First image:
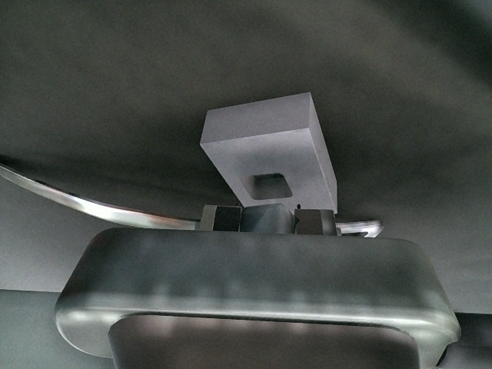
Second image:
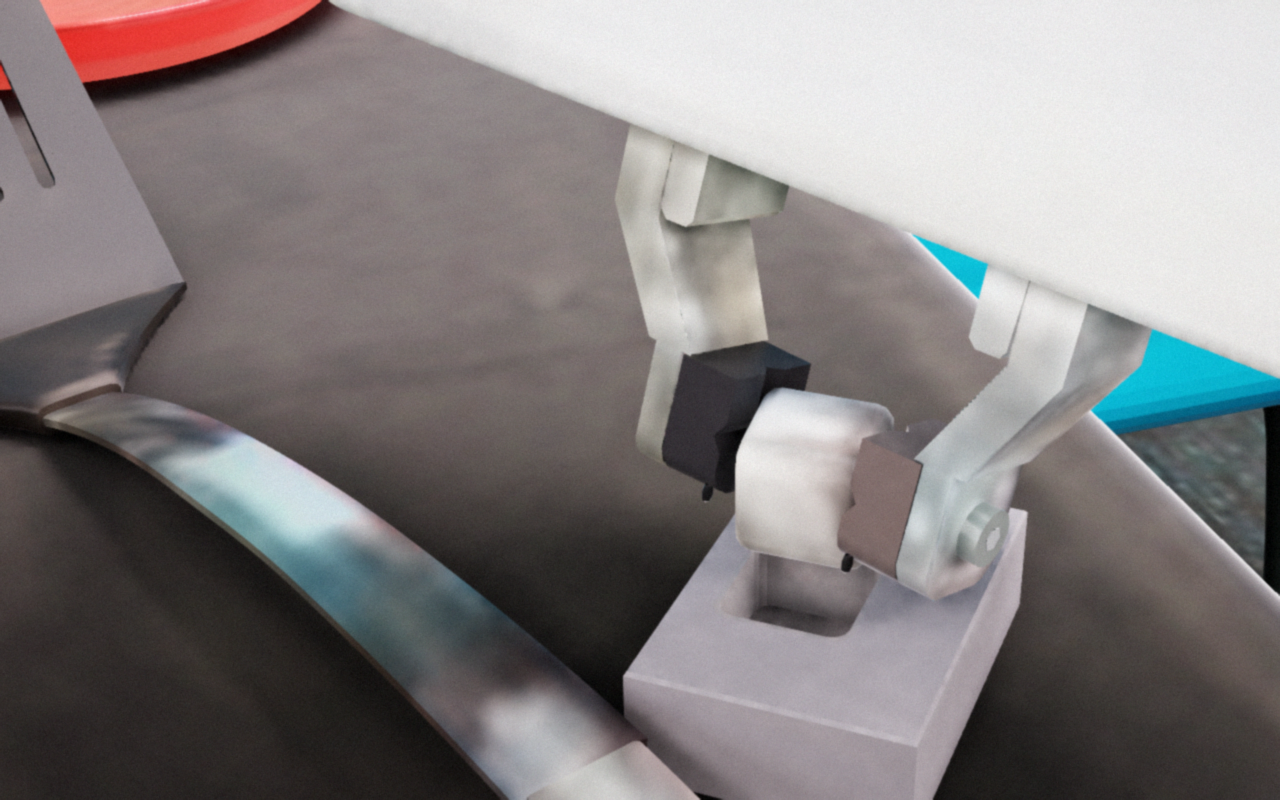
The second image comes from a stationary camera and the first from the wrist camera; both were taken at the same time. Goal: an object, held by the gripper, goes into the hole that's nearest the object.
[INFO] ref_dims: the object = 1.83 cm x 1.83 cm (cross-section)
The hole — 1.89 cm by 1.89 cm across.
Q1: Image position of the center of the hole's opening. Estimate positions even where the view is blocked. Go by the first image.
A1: [266, 187]
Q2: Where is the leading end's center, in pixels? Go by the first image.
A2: [269, 210]
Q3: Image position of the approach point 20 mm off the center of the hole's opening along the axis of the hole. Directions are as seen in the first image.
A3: [261, 230]
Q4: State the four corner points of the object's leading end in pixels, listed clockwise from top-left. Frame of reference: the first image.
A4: [240, 205], [283, 199], [296, 216], [257, 221]
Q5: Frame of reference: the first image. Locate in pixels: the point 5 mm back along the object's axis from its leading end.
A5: [268, 222]
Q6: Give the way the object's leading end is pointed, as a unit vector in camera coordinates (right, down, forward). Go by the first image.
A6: [0.06, -0.88, 0.47]
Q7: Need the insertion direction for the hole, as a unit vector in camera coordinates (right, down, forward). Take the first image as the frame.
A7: [0.12, -0.84, 0.53]
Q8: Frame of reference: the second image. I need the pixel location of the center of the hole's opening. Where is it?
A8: [800, 589]
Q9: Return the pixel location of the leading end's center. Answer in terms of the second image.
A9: [813, 530]
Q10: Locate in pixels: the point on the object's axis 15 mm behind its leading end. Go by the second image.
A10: [815, 442]
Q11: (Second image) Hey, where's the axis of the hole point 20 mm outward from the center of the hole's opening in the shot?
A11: [803, 468]
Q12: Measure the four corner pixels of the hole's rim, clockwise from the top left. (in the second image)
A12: [760, 540], [884, 567], [843, 640], [713, 611]
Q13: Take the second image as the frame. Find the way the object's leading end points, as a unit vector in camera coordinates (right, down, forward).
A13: [0.03, 0.82, 0.57]
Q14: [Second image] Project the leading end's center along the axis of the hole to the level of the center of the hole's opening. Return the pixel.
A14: [811, 595]
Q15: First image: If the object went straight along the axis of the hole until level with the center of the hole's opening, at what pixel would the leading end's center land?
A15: [271, 188]
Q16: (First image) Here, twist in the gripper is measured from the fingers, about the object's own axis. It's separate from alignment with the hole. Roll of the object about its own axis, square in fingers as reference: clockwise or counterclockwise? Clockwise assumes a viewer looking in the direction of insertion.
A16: counterclockwise
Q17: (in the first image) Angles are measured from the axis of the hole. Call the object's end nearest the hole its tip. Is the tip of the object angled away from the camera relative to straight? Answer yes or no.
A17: no
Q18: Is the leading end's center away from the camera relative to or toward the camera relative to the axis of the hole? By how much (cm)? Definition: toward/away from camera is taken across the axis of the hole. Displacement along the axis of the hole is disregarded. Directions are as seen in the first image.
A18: away, 0.02 cm
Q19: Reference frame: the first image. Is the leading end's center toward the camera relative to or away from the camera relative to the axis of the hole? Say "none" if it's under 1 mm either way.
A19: none
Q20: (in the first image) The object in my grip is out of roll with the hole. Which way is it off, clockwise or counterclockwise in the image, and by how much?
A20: Counterclockwise, by 4°.
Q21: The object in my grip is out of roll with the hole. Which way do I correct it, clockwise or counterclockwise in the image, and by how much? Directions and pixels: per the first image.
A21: Clockwise, by 4°.
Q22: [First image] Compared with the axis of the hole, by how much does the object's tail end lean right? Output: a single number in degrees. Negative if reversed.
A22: 3
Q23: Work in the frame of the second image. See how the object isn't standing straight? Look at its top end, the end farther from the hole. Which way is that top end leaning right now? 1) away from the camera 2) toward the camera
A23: 2
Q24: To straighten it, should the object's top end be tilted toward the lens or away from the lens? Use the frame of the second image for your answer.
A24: Away from the lens, 5 degrees.
